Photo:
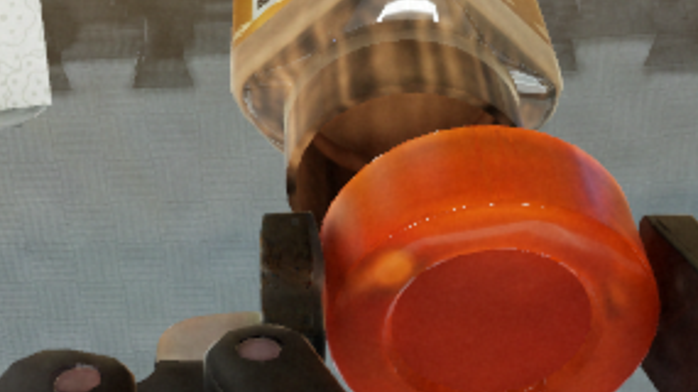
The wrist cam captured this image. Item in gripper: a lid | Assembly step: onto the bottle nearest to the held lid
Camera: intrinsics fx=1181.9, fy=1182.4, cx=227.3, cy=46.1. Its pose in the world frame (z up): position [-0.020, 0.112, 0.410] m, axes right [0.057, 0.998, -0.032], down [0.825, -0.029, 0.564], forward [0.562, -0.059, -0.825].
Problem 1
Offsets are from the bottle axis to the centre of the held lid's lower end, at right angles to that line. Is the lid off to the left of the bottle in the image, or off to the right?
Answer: It's off to the right.
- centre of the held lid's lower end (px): (473, 251)

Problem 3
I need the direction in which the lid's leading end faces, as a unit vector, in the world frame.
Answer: [0.03, -0.02, -1.00]

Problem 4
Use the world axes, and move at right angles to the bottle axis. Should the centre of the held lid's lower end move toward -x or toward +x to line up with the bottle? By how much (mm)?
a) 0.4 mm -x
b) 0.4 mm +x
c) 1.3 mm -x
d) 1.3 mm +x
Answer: c

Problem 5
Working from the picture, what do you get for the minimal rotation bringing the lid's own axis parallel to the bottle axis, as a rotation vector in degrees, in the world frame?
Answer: [1, 2, 0]

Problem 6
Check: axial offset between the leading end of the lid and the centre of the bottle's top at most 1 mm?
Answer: no

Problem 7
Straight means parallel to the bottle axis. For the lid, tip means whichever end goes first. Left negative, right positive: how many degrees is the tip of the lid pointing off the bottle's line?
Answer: -2°

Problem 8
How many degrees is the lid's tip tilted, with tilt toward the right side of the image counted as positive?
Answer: -2°
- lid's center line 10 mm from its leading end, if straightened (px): (483, 303)

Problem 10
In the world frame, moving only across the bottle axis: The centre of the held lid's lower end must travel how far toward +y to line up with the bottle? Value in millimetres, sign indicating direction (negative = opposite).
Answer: -8.0

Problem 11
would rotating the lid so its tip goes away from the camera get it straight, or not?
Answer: no

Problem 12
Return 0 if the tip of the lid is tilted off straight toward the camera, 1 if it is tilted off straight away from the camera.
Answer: 1

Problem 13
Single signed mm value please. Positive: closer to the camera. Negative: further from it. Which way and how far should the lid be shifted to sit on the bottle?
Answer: 2.6
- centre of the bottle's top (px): (408, 184)

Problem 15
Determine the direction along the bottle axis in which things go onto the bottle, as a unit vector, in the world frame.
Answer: [0.00, 0.00, -1.00]
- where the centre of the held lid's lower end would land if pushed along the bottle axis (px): (461, 190)
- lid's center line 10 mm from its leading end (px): (485, 302)
